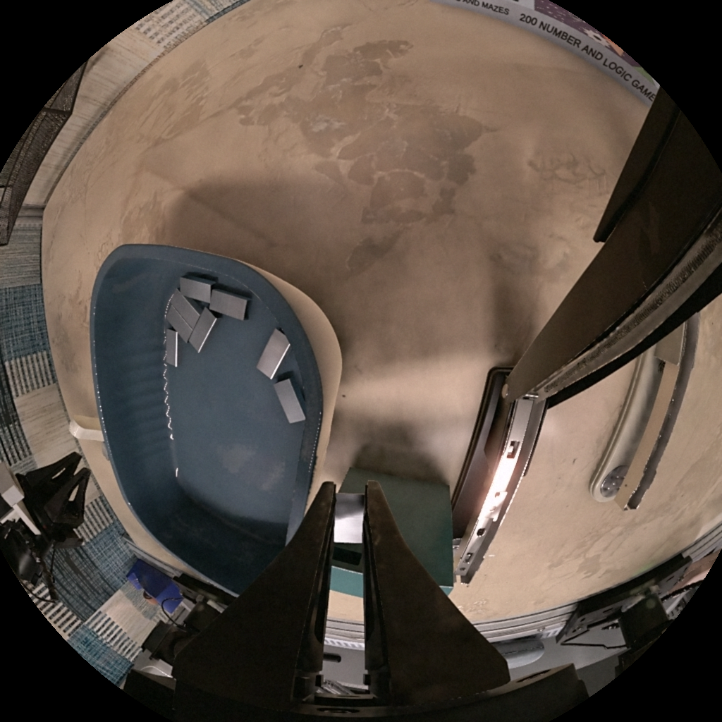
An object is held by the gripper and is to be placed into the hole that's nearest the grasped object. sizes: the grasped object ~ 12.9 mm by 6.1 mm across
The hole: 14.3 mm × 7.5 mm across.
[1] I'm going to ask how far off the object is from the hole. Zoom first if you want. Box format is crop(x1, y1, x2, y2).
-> crop(300, 470, 410, 580)
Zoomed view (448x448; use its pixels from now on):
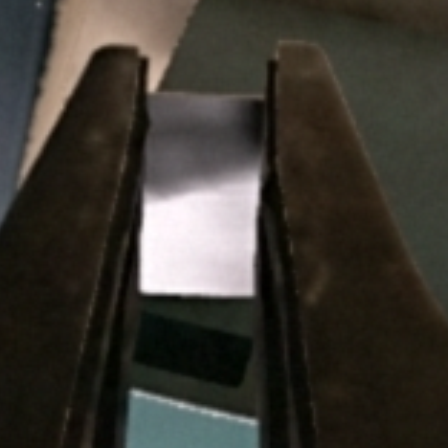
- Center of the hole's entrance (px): (184,348)
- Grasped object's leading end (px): (201,273)
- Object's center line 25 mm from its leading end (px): (210,89)
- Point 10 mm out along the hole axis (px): (191,298)
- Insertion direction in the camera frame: [-0.11, 0.96, 0.27]
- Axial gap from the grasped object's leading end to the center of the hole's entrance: 14 mm
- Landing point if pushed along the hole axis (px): (190,348)
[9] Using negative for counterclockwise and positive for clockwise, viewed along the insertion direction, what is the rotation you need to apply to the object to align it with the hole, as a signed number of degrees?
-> +13°
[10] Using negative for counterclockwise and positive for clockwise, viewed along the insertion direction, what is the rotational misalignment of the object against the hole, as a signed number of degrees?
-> -13°
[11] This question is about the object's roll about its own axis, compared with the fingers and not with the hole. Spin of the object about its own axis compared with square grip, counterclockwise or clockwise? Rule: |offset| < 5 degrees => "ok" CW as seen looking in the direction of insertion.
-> ok
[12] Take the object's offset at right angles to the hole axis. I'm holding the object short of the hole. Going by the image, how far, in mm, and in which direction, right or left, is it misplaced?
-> 1 mm, right
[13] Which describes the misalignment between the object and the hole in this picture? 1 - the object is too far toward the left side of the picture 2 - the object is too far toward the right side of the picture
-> 2
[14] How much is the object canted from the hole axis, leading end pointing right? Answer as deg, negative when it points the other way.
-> 4
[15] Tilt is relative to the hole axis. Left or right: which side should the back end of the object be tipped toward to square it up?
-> Right
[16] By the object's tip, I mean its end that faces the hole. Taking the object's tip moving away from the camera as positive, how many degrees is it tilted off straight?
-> -5°
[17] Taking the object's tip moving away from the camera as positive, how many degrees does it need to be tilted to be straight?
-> 5°
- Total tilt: 6 degrees
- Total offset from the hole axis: 1 mm
